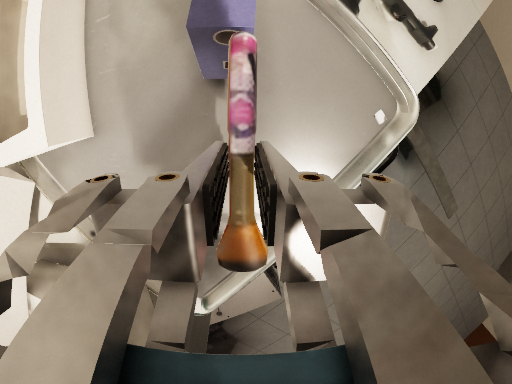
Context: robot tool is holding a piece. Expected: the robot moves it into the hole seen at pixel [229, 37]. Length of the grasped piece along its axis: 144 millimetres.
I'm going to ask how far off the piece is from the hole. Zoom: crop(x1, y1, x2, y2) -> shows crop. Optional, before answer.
crop(170, 0, 330, 160)
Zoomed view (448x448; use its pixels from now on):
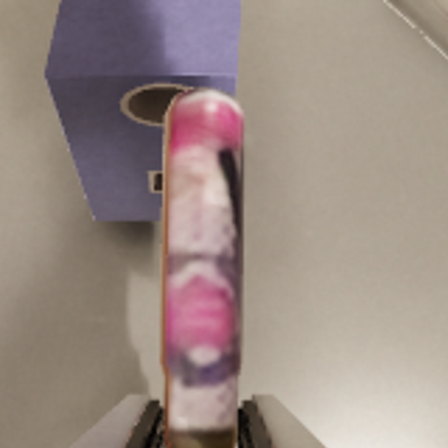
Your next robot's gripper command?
Swing the piece's tail end 2° left and 10° towards the camera, pivoting on its leading end. Shift the piece 8.6 mm left and 19.2 mm away from the camera. Then guide it straight in.
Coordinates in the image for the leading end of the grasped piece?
(205, 99)
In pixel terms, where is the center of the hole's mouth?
(165, 106)
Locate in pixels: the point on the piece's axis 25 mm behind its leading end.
(202, 205)
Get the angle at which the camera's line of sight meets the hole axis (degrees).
54
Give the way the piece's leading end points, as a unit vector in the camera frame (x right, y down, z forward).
[0.01, -0.98, -0.19]
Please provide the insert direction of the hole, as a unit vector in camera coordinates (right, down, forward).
[0.03, -1.00, -0.02]
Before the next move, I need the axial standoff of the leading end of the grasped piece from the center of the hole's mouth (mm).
11.4
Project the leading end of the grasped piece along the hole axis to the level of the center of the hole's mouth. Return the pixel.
(207, 60)
